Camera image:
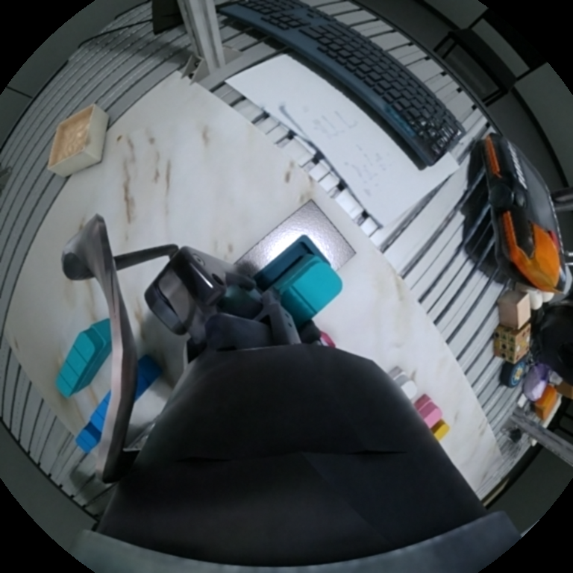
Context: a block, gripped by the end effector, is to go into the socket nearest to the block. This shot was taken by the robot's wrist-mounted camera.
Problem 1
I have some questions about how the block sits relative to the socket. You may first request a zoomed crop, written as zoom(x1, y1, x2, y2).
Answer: zoom(210, 180, 400, 370)
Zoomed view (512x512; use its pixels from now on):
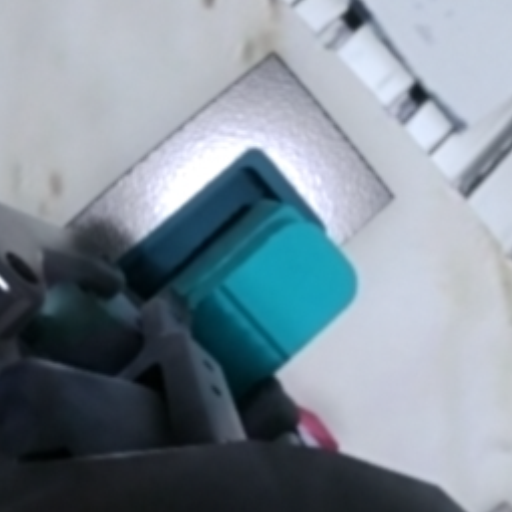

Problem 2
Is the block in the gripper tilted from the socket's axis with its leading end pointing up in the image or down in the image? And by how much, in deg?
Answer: Up, 4.0 degrees

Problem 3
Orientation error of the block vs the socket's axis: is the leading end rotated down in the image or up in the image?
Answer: Up

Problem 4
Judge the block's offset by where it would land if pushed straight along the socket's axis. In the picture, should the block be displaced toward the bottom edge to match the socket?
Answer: No

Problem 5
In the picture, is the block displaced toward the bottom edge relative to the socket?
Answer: Yes

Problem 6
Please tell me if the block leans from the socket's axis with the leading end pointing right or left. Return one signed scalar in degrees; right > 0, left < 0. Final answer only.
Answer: -1.2

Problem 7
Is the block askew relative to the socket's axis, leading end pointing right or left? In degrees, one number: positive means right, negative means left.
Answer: -1.2

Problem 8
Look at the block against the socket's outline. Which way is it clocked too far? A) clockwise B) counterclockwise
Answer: B

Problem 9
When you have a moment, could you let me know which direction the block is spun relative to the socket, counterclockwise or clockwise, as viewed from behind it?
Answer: Counterclockwise

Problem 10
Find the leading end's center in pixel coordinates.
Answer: (228, 289)

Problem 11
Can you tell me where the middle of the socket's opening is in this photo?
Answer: (209, 260)

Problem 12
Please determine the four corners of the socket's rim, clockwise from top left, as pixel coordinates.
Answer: (104, 284), (248, 161), (312, 237), (171, 359)

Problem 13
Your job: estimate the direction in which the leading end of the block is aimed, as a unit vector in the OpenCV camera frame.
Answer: [-0.10, -0.16, 0.98]

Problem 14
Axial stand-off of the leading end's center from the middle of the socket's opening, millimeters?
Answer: Unclear from nearly end-on: probably 0 to 9 mm. A side view would help.

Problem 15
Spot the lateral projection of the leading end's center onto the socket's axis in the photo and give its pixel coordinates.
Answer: (210, 261)

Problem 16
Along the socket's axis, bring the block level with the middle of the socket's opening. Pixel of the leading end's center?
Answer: (227, 288)
